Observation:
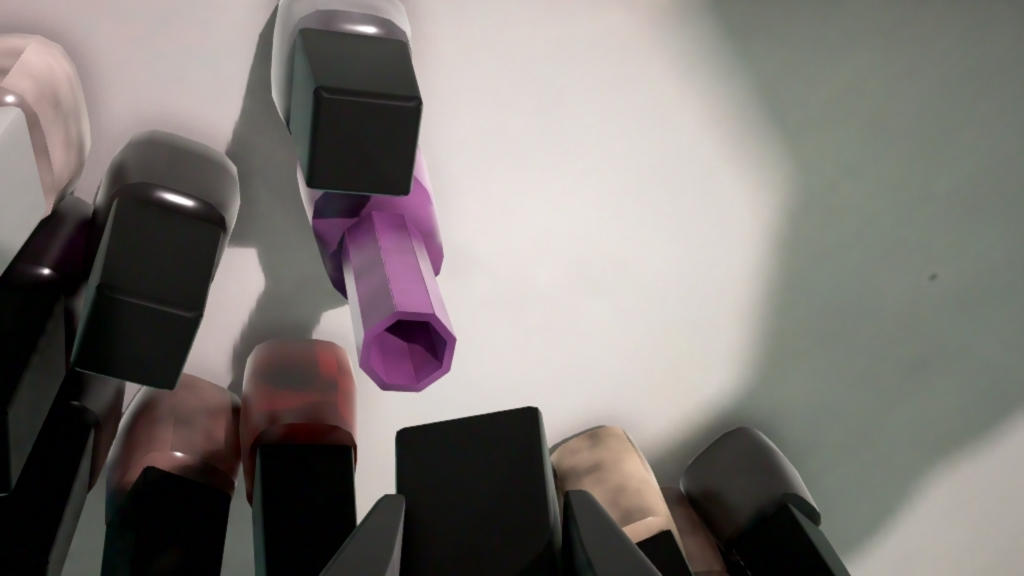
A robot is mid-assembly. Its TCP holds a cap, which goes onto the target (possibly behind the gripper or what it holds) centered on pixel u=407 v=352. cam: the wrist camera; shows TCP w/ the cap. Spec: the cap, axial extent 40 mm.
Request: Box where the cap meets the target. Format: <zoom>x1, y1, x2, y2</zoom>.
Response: <zoom>250, 206, 620, 576</zoom>
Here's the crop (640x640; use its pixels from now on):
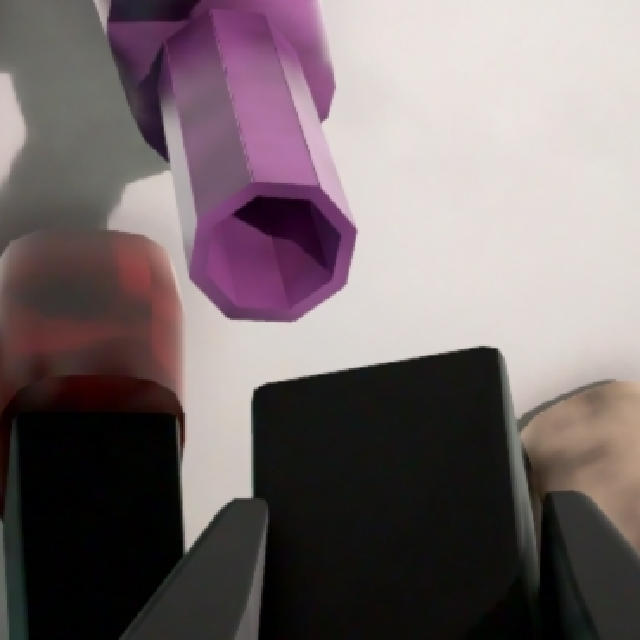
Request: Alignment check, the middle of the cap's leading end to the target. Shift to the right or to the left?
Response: Left
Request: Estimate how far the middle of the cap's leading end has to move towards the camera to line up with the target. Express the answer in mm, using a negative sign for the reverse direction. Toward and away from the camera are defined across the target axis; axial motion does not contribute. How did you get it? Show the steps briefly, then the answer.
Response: Leading end at (396, 465), target at (272, 254)
Gap along the axis ≈ 22.3 mm
Pushed straight on, it lands at (347, 307)
Its miss has a component of 72.2 px further from the camera
Scale that way ≈ 9.35 px/mm
Offset = 72.2 / 9.35 = 7.7 mm
Final answer: 7.7
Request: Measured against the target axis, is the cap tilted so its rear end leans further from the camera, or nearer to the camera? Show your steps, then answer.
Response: If it were straight, the cap would be seen about 41° from end-on
It's seen about 39° from end-on
Its rear end leans 41 - 39 = 2° nearer to the camera, so its leading end points further from the camera
Final answer: Nearer
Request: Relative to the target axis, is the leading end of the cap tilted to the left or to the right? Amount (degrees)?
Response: 9 degrees right
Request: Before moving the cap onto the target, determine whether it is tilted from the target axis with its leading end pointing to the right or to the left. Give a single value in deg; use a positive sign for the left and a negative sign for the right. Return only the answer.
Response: -9
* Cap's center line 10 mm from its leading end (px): (402, 553)
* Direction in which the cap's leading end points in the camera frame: [-0.07, -0.46, 0.89]
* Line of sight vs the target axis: 33 degrees
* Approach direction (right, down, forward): [-0.23, -0.47, 0.86]
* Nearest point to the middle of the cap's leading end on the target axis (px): (311, 409)
